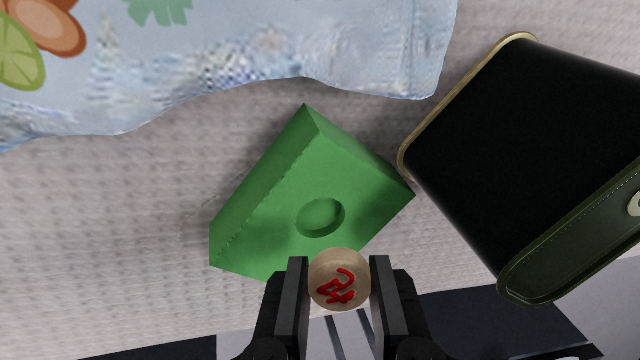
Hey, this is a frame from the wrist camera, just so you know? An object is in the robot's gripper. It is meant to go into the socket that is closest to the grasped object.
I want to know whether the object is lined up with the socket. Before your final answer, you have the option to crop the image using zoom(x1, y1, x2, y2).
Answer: zoom(230, 150, 400, 320)
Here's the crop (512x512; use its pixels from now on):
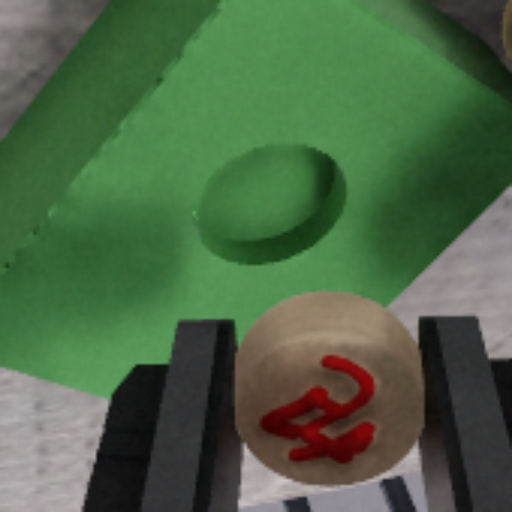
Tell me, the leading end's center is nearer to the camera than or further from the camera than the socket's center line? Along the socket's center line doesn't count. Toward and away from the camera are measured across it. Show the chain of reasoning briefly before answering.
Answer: Leading end at [327, 363], socket at [271, 206]
Gap along the axis ≈ 37.3 mm
Pushed straight in, it lands at [258, 181]
Its miss has a component of 28.5 px nearer to the camera
Scale that way ≈ 4.56 px/mm
Offset = 28.5 / 4.56 = 6.3 mm
Answer: nearer
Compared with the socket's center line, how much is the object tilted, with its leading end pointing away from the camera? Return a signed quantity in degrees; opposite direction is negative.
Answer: 18
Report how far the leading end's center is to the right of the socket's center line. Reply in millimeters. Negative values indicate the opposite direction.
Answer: -0.5
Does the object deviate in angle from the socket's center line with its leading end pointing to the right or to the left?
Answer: right
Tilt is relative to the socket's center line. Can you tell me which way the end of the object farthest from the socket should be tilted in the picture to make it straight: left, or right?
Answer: Right
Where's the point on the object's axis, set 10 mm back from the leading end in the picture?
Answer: [329, 415]
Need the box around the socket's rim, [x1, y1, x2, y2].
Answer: [193, 143, 346, 264]
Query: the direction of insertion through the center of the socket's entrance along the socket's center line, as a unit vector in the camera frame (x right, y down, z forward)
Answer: [-0.25, -0.56, 0.79]
